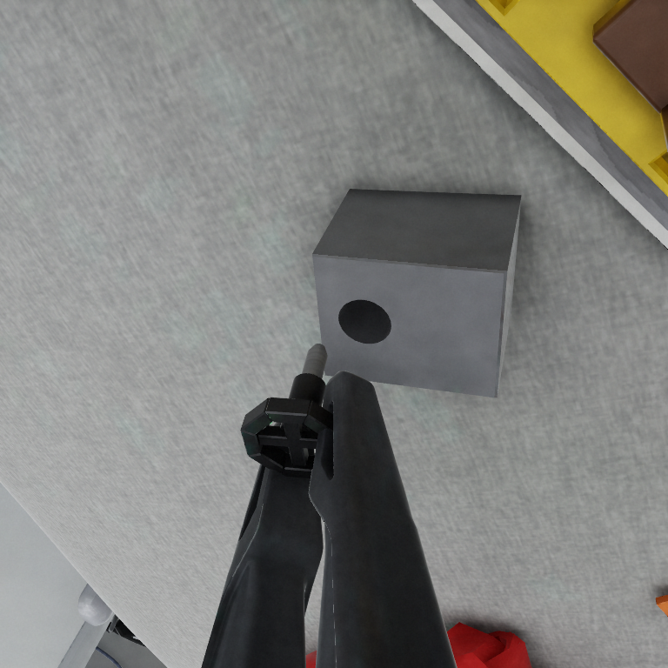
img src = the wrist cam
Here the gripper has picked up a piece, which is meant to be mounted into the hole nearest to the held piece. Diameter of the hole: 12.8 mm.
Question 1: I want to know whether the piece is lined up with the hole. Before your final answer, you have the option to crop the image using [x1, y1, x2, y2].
[210, 190, 460, 440]
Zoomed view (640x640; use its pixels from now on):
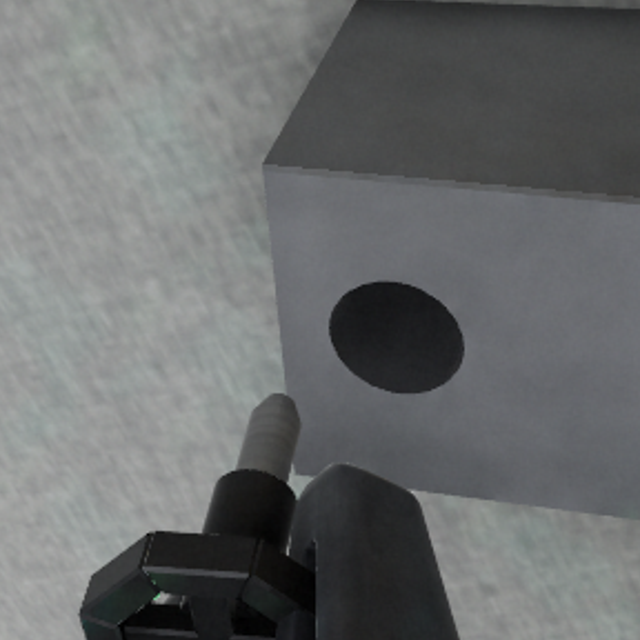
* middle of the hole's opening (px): (396, 338)
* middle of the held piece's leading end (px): (280, 402)
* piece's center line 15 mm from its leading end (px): (246, 532)
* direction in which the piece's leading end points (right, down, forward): [0.17, -0.68, 0.71]
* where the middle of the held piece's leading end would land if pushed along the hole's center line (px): (329, 300)
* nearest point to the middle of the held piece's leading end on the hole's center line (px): (352, 442)

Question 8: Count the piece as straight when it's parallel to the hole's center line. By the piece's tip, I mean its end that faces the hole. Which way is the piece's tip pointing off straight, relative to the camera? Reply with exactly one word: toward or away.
toward

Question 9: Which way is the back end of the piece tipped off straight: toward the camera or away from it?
The back end is tipped away from the camera.

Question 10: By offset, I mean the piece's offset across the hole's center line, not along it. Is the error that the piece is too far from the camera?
No

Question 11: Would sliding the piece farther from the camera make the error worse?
No

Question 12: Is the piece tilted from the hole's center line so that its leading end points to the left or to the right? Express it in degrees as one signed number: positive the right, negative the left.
-8
